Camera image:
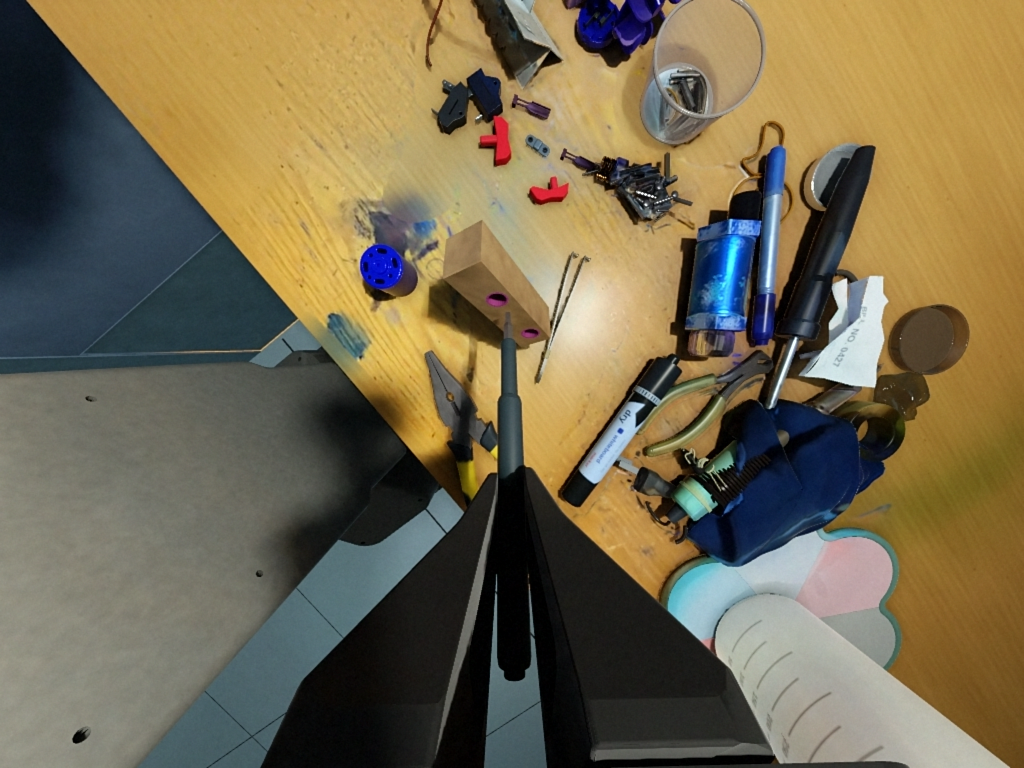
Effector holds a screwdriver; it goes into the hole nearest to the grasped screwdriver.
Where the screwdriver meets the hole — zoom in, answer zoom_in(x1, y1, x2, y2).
zoom_in(450, 270, 550, 370)
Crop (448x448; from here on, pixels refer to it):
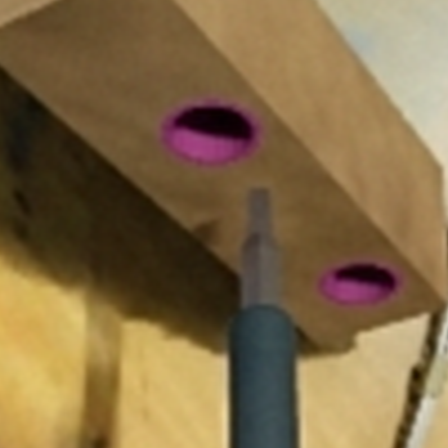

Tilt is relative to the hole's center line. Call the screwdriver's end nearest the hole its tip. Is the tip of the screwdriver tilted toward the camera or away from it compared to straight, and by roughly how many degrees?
Away from the camera, 4.3°

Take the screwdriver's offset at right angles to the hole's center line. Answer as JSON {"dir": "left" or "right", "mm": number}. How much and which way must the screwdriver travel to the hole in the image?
{"dir": "left", "mm": 5.3}

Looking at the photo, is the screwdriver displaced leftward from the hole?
No

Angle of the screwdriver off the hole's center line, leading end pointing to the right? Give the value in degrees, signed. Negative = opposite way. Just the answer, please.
-0.4

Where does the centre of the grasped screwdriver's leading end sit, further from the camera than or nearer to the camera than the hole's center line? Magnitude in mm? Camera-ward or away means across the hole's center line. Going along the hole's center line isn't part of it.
0.0 mm

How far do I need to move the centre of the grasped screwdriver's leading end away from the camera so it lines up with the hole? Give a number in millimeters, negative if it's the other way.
0.0

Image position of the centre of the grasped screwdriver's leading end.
[259, 189]

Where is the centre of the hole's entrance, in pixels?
[211, 133]

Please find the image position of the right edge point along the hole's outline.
[253, 134]

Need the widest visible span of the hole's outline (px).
85

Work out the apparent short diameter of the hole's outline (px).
54

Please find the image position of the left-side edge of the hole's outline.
[168, 133]

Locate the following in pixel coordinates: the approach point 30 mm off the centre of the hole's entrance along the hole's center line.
[209, 372]

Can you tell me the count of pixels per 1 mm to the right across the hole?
8.9

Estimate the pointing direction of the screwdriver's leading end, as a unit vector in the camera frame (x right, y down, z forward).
[-0.02, -0.90, 0.44]

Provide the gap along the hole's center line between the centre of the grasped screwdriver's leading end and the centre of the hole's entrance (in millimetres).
7.3

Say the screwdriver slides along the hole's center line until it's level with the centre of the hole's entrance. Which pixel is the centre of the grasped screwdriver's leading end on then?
[258, 134]
